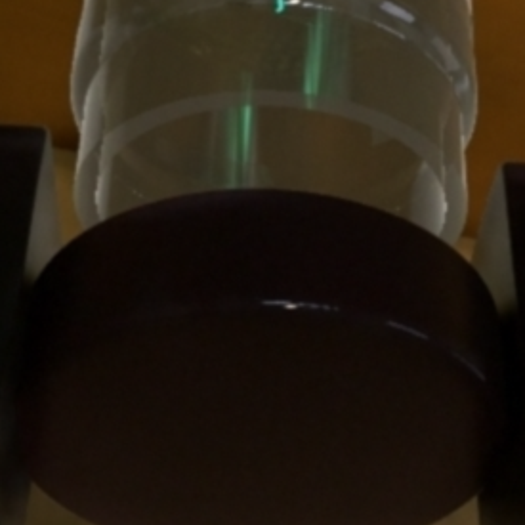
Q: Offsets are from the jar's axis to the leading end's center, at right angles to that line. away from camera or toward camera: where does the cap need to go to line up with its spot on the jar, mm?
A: toward camera, 1.8 mm
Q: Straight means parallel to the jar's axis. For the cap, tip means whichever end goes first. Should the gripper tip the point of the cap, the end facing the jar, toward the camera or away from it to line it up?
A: Toward the camera
